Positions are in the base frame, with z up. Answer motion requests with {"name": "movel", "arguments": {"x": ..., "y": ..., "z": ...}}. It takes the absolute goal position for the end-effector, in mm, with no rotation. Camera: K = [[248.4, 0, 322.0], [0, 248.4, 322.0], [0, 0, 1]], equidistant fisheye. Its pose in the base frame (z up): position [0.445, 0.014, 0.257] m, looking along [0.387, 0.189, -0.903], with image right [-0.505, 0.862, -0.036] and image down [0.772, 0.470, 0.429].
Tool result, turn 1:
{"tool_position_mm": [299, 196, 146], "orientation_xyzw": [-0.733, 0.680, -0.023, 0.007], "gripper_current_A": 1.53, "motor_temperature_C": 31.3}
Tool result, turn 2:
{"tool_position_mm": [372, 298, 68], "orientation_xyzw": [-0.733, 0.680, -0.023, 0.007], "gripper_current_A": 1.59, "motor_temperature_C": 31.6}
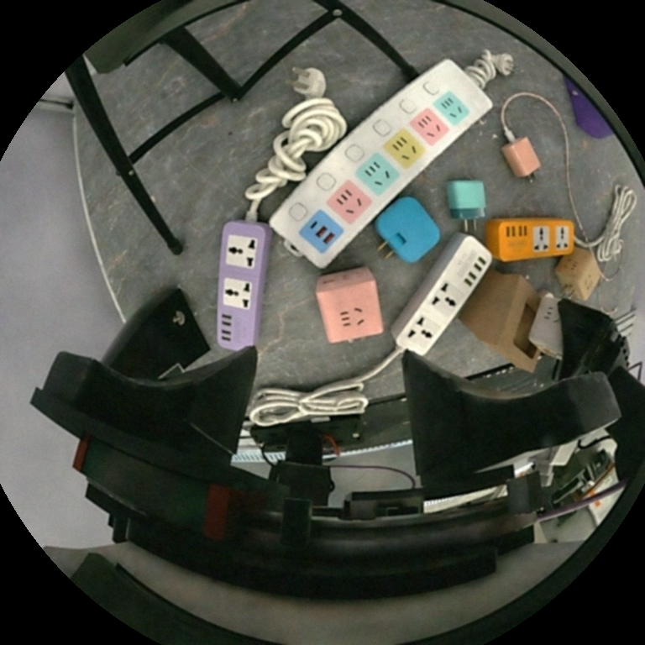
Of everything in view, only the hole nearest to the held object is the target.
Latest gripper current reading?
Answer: 1.59 A

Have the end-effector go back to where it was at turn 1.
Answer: {"name": "movel", "arguments": {"x": 299, "y": 196, "z": 146}}
